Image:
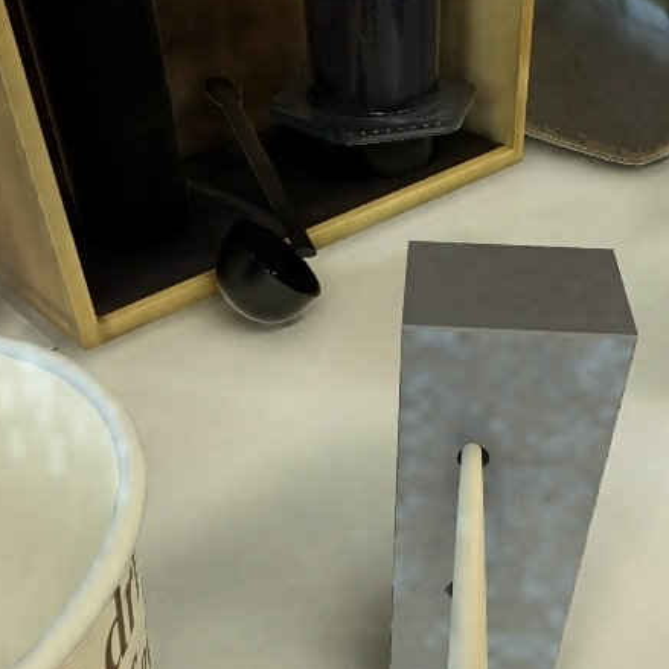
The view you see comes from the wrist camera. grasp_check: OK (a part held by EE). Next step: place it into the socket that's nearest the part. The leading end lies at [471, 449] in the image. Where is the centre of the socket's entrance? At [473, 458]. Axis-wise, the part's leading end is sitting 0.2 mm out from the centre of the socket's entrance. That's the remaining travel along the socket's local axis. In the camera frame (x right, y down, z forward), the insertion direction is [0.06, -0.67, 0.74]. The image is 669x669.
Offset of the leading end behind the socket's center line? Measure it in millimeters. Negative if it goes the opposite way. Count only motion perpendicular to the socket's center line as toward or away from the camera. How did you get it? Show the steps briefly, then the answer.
Leading end at [471, 449], socket at [473, 458]
Gap along the axis ≈ 0.2 mm
Pushed straight in, it lands at [471, 449]
Its miss has a component of 9.0 px toward the viewer
Scale that way ≈ 4.39 px/mm
Offset = 9.0 / 4.39 = 2.1 mm
So: -2.1

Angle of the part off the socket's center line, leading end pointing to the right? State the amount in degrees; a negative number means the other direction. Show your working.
Leading end at [471, 449]
30 mm back along its center line: [469, 579]
If it were straight, that would be at [475, 581]
The difference has a component of 5.6 px to the left
At about 6.84 px/mm, that's 5.6 / 6.84 = 0.8 mm
Its back end leans asin(0.8 / 30) = 2° that way, so its leading end points to the right
So: 2

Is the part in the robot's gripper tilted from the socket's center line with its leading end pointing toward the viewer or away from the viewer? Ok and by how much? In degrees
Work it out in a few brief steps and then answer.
If it were straight, the part would be seen about 40° from end-on
It's seen about 39° from end-on
Its back end leans 40 - 39 = 1° toward the viewer, so its leading end points away from the viewer
So: 1° away
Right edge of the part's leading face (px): [481, 449]
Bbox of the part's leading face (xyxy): [461, 442, 481, 457]
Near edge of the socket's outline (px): [472, 445]
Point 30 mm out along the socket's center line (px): [476, 589]
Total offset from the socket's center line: 2.1 mm
